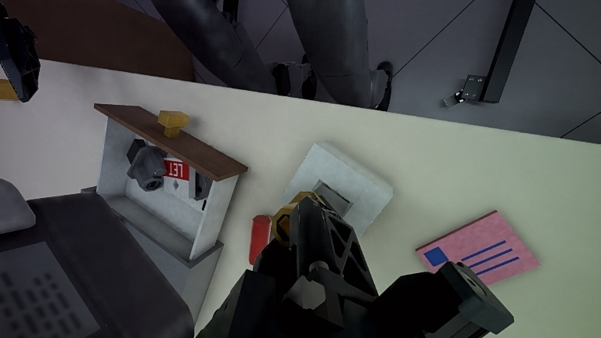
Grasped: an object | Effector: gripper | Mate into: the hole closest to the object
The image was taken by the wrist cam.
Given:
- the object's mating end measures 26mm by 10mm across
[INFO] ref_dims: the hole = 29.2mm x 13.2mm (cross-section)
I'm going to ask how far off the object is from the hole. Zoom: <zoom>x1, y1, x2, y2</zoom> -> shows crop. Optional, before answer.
<zoom>220, 170, 370, 320</zoom>
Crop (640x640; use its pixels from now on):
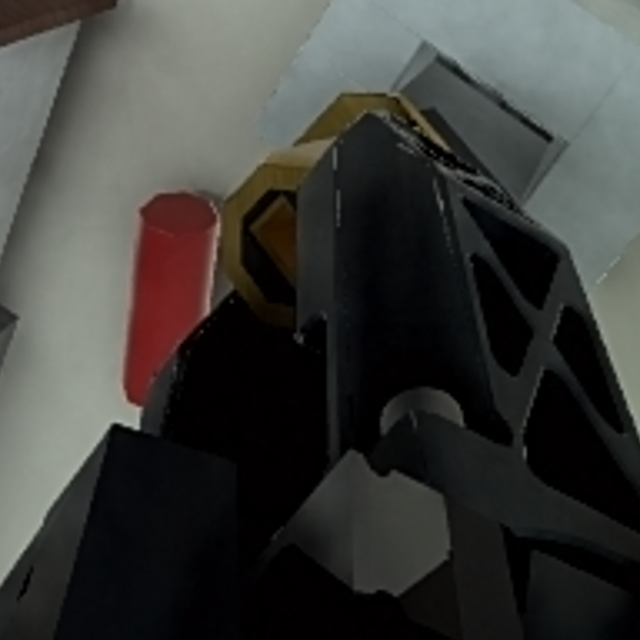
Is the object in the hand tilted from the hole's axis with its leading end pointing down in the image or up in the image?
down
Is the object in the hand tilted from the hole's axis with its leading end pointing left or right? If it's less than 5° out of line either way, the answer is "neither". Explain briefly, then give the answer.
Leading end at (463, 179)
50 mm back along its center line: (317, 236)
If it were straight, that would be at (368, 316)
The difference has a component of 55.2 px left
At about 7.51 px/mm, that's 55.2 / 7.51 = 7.4 mm
Its back end leans asin(7.4 / 50) = 9° that way, so its leading end points right
Final answer: right
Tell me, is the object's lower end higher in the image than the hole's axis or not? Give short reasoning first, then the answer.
Leading end at (463, 179), hole at (472, 123)
Gap along the axis ≈ 5.9 mm
Pushed straight in, it lands at (471, 168)
Its miss has a component of 44.8 px down in the image
Scale that way ≈ 5.45 px/mm
Offset = 44.8 / 5.45 = 8.2 mm
Final answer: no
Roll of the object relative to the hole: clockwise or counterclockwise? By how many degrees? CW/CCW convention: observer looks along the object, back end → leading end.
clockwise, 9°
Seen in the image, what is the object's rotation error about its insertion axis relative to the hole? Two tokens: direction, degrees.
clockwise 9
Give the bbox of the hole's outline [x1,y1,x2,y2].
[382, 41, 567, 205]
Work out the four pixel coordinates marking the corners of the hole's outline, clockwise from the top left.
(423, 41), (567, 144), (521, 205), (382, 103)
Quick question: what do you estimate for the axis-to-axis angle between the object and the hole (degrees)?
13°
